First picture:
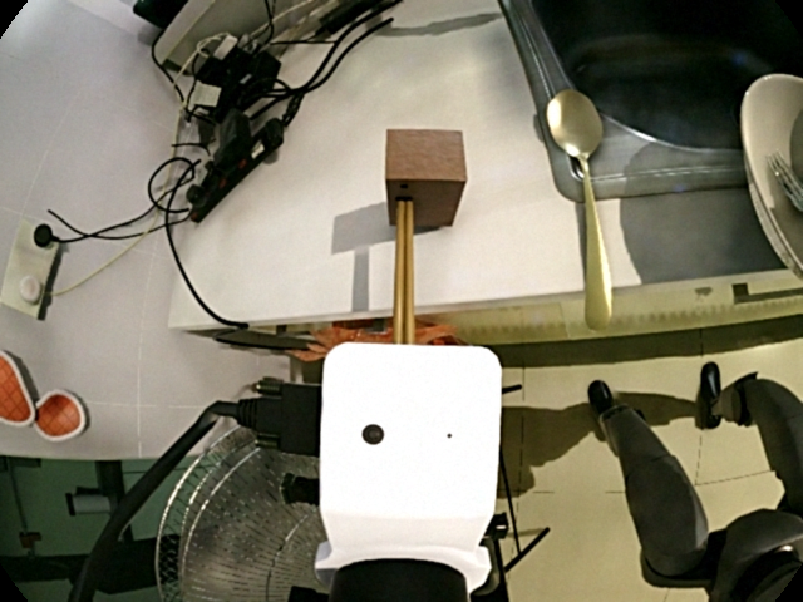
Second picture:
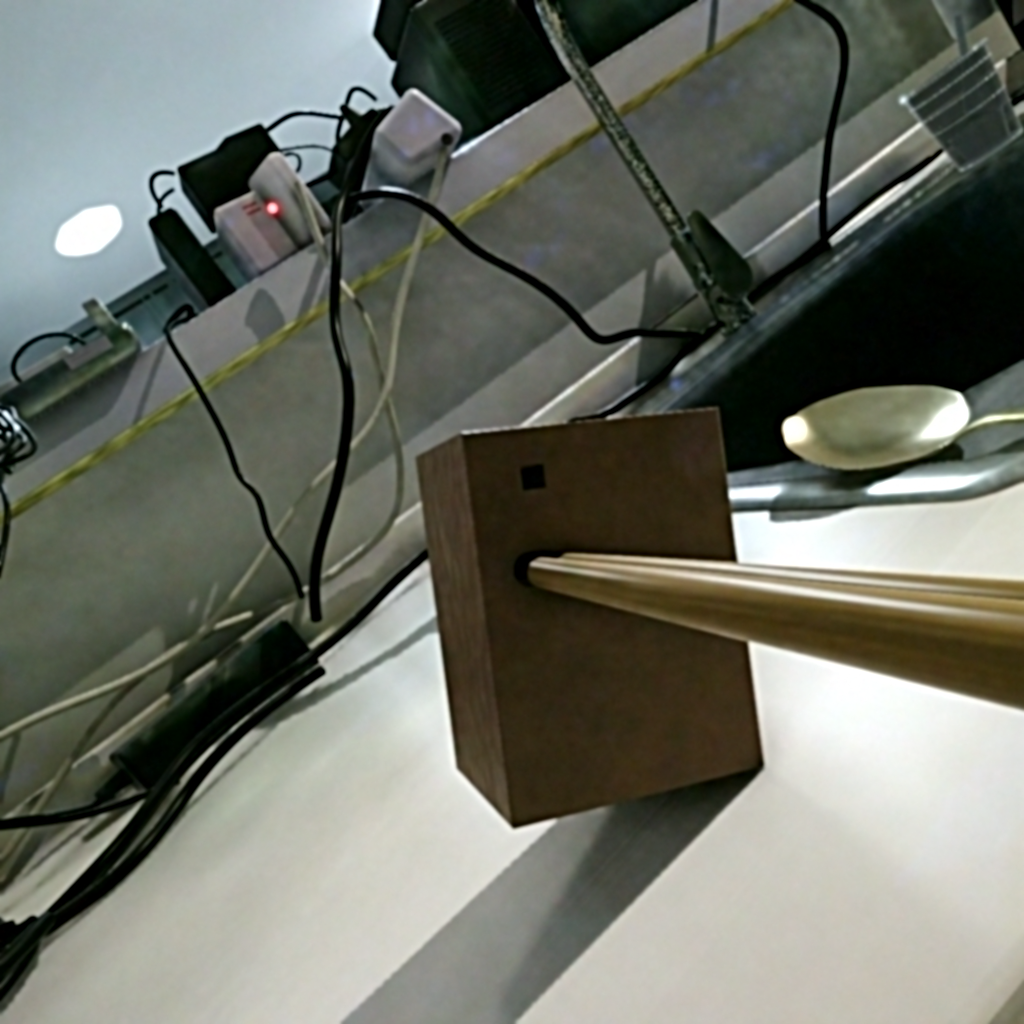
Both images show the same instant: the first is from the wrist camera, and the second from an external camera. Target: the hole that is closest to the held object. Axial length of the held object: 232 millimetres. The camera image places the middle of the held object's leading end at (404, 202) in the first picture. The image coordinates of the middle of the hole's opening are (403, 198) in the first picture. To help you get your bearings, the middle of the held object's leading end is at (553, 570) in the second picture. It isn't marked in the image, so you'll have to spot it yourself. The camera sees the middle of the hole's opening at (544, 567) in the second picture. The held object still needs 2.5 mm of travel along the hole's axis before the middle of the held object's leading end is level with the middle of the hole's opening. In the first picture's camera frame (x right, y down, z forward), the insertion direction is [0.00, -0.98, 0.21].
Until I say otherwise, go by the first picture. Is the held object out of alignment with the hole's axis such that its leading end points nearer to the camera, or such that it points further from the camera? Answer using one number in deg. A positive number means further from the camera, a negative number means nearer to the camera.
-1
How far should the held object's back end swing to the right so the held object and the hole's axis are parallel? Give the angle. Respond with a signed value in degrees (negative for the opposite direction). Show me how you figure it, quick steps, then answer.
Leading end at (404, 202)
50 mm back along its center line: (404, 271)
If it were straight, that would be at (404, 270)
The difference has a component of 0.6 px to the left
At about 1.55 px/mm, that's 0.6 / 1.55 = 0.4 mm
Its back end leans asin(0.4 / 50) = 0° that way
Answer: 0
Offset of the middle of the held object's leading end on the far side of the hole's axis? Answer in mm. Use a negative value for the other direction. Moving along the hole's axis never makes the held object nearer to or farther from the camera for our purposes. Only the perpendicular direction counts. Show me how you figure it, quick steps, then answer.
The first picture: leading end at (404, 202), hole at (403, 198)
The second picture: leading end at (553, 570), hole at (544, 567)
Let g be the gap along the axis, d the offset away from the first picture's camera, and s the offset to the right in the first picture
s ≈ 0.7 mm
In the first picture it looks 2.5 mm out along the axis: 0.87 g + 0.5 d = 2.5
In the second picture it looks 0.4 mm across the axis (down is positive): 0.98 d - 0.21 s = 0.4
Solving: g = 2.6 mm, d = 0.6 mm
Answer: 0.6
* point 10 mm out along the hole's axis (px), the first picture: (403, 211)
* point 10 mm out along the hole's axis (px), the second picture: (565, 568)
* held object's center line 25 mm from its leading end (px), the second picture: (611, 578)
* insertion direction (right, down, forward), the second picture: [-0.30, 0.04, 0.95]
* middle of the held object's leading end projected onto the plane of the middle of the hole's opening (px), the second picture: (548, 569)
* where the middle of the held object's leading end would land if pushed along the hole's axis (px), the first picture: (404, 199)
